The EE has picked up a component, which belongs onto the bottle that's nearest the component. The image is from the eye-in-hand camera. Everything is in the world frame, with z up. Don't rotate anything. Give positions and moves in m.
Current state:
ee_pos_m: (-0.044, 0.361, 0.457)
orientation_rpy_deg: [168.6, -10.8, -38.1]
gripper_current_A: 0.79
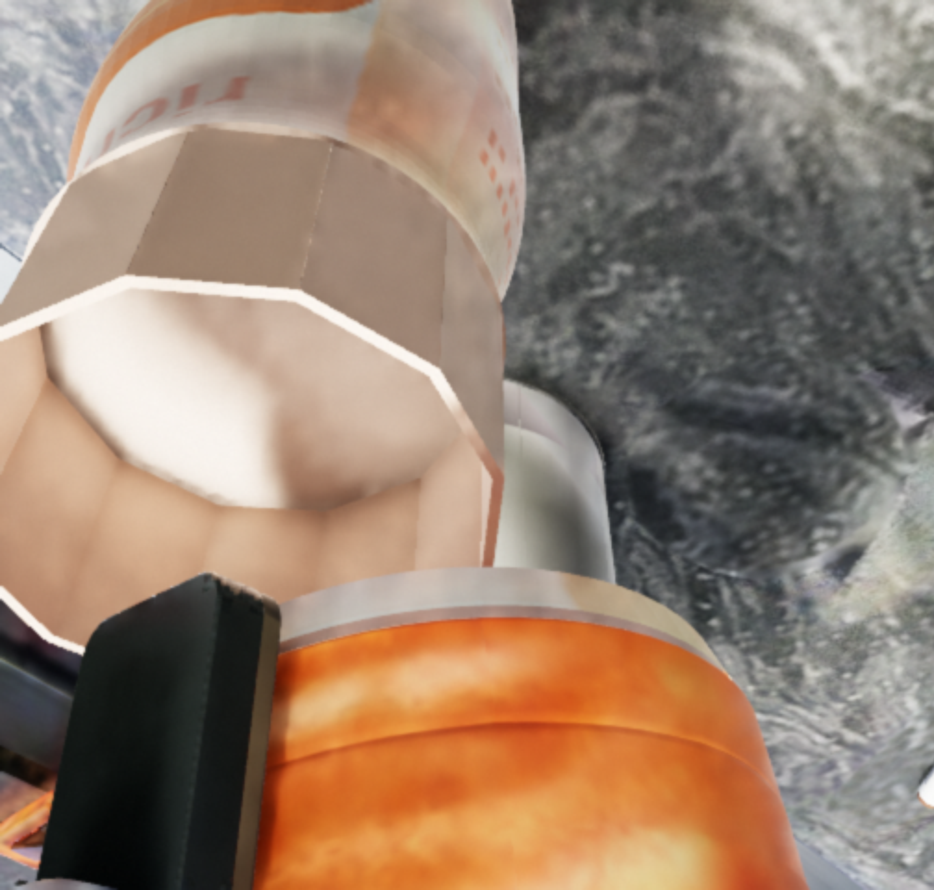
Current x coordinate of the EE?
-0.044
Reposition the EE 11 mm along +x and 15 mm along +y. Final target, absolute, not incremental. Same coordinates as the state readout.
(-0.033, 0.376, 0.457)
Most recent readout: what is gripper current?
0.79 A
